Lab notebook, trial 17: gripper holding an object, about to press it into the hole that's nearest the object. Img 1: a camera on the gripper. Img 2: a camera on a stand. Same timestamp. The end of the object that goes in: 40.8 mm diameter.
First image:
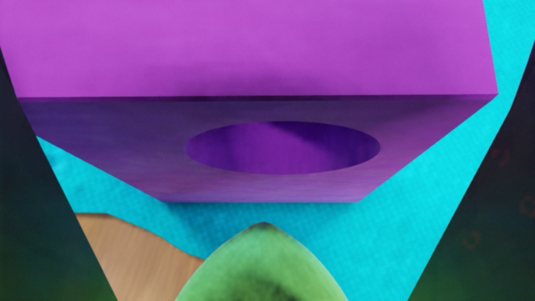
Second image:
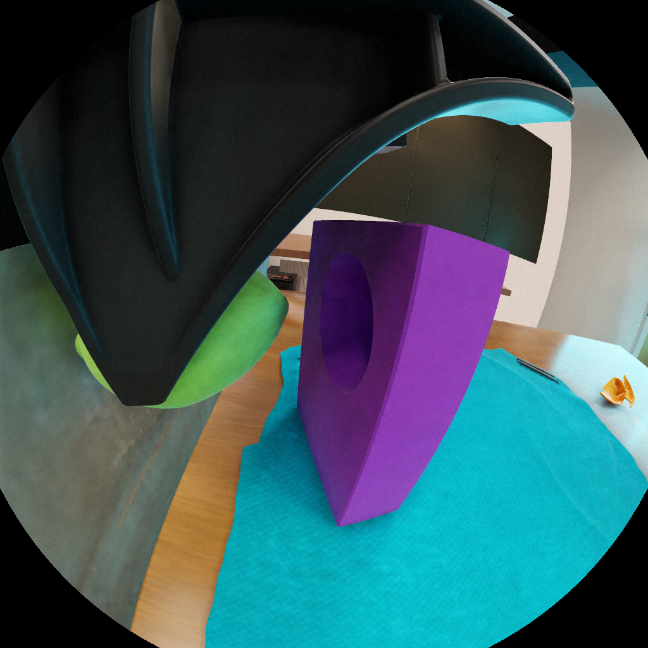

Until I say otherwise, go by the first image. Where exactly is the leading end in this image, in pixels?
(263, 221)
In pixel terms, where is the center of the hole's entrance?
(281, 154)
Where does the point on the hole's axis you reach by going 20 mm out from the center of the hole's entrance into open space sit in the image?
(282, 248)
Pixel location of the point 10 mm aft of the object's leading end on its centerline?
(262, 273)
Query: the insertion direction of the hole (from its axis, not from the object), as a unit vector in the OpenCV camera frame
[0.00, -0.96, 0.27]
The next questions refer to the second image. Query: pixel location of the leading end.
(288, 304)
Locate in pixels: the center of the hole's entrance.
(339, 322)
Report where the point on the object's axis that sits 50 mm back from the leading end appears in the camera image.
(133, 334)
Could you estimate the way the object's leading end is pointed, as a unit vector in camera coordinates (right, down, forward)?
[0.96, -0.18, 0.21]
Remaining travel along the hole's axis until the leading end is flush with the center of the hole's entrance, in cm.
1.50 cm
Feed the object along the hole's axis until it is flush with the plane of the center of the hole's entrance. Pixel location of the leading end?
(337, 305)
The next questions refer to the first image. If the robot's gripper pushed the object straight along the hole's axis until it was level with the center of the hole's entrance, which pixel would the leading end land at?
(263, 148)
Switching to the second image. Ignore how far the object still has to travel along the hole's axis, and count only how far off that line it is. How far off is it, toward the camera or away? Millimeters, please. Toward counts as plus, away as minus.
-2.1 mm
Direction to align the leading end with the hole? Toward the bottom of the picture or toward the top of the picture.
down
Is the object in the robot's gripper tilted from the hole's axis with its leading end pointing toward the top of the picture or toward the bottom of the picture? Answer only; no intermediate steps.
up
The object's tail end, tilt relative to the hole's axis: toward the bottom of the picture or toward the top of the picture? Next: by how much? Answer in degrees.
down, 10 deg
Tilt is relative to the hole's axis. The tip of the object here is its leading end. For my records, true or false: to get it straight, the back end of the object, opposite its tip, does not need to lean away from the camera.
True
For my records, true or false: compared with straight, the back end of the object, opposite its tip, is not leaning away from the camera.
False
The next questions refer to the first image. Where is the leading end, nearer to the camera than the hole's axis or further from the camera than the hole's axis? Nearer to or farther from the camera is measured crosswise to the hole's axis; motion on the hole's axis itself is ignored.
nearer
